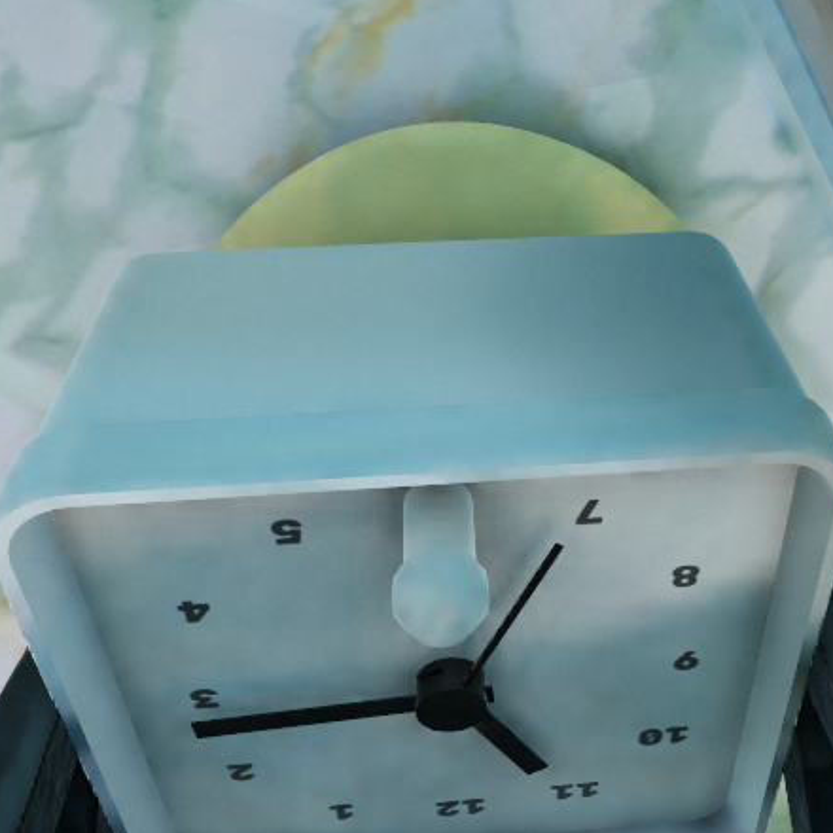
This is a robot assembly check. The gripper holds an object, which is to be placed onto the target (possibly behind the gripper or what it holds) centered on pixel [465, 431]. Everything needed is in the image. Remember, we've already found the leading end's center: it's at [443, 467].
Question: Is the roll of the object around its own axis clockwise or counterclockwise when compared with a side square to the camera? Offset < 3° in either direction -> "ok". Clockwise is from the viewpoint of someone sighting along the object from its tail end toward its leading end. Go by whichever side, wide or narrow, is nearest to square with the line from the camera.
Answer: ok
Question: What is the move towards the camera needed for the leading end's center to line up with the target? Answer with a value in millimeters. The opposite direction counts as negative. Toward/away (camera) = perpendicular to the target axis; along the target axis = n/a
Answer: -3.6
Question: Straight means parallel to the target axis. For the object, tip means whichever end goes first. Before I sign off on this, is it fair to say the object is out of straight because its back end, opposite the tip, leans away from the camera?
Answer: Yes
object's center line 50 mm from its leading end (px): [454, 792]
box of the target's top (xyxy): [162, 131, 751, 696]
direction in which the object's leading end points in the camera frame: [-0.11, -0.61, 0.79]
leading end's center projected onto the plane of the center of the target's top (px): [439, 413]
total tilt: 25.3°
